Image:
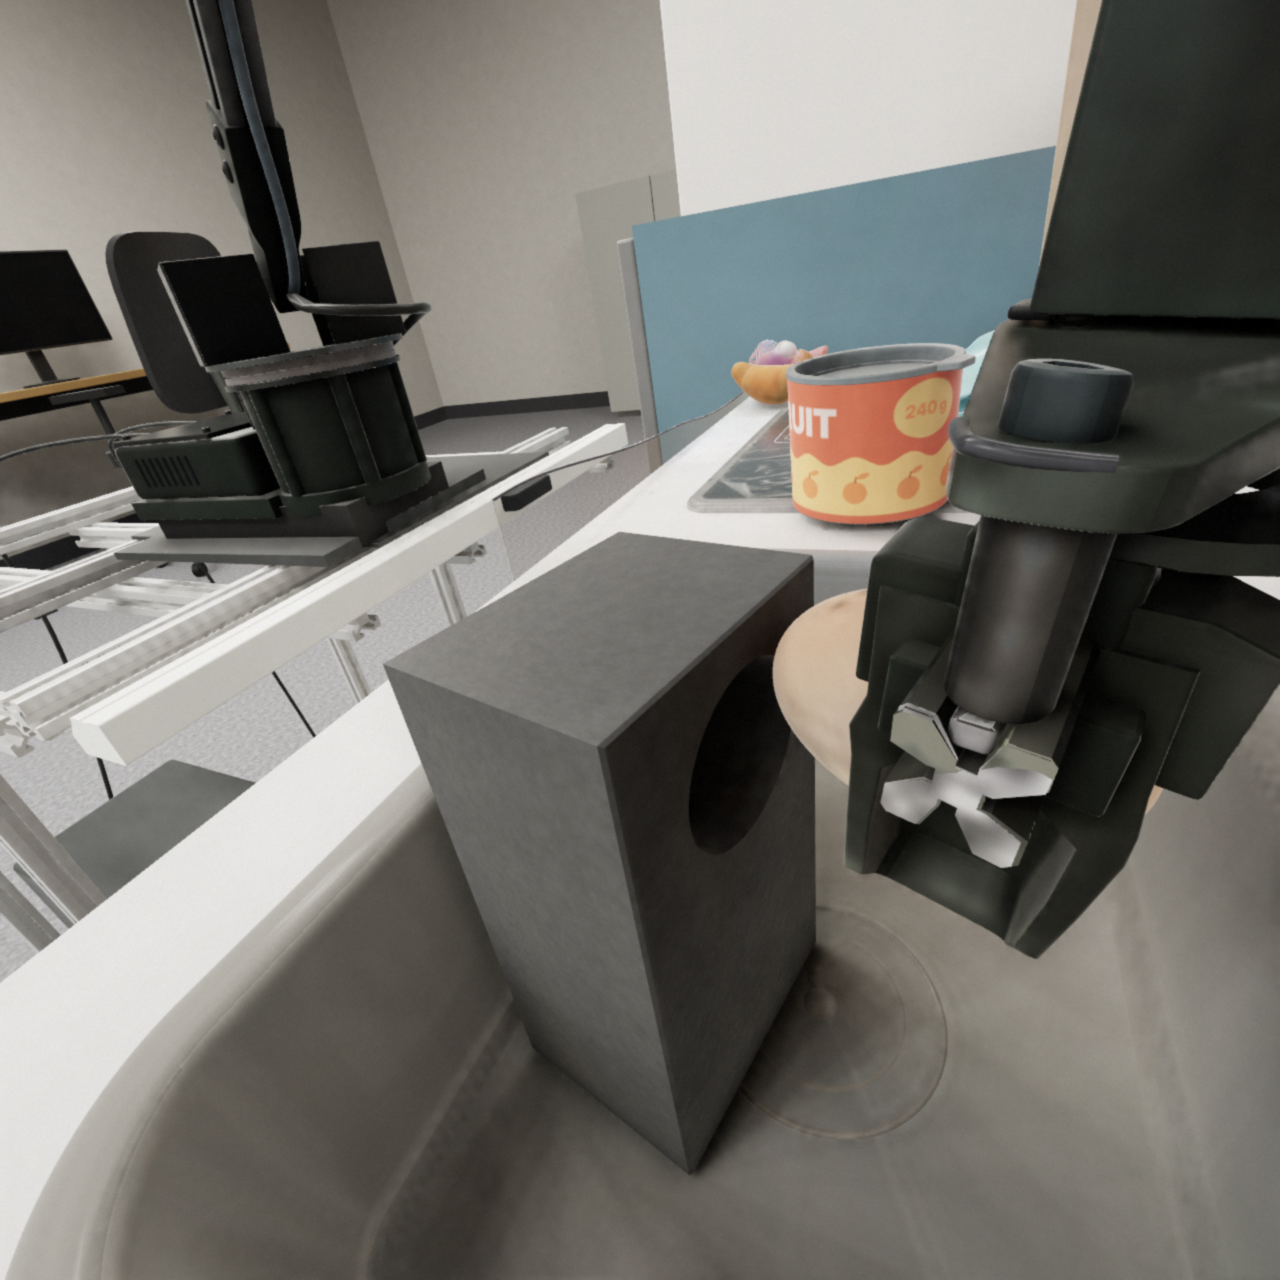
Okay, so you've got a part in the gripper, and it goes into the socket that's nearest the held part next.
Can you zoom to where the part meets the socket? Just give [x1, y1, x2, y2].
[490, 310, 1280, 1100]
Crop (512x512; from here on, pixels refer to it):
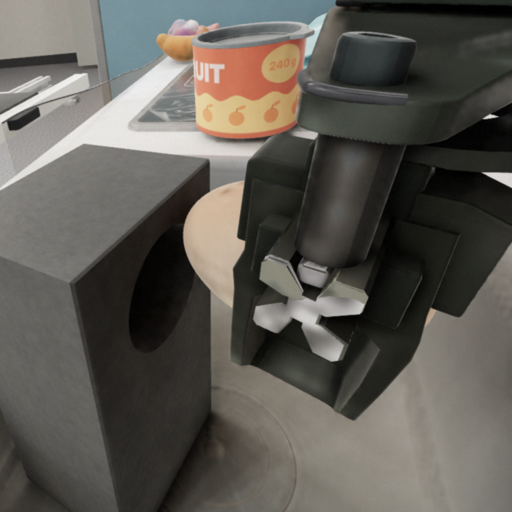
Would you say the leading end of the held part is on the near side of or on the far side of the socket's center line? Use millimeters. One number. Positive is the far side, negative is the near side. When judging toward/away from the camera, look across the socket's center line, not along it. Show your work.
Leading end at (190, 218), socket at (166, 287)
Gap along the axis ≈ 1.1 mm
Pushed straight in, it lands at (186, 217)
Its miss has a component of 1.4 px to the far side
Scale that way ≈ 1.47 px/mm
Offset = 1.4 / 1.47 = 1.0 mm
Answer: 1.0
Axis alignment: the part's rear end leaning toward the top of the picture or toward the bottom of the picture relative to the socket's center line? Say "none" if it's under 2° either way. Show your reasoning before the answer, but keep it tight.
Leading end at (190, 218)
50 mm back along its center line: (404, 298)
If it were straight, that would be at (415, 266)
The difference has a component of 33.9 px toward the bottom of the picture
At about 4.84 px/mm, that's 33.9 / 4.84 = 7.0 mm
Its rear end leans asin(7.0 / 50) = 8° that way, so its leading end points toward the top of the picture
Answer: down
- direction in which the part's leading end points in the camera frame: [-0.75, -0.33, 0.57]
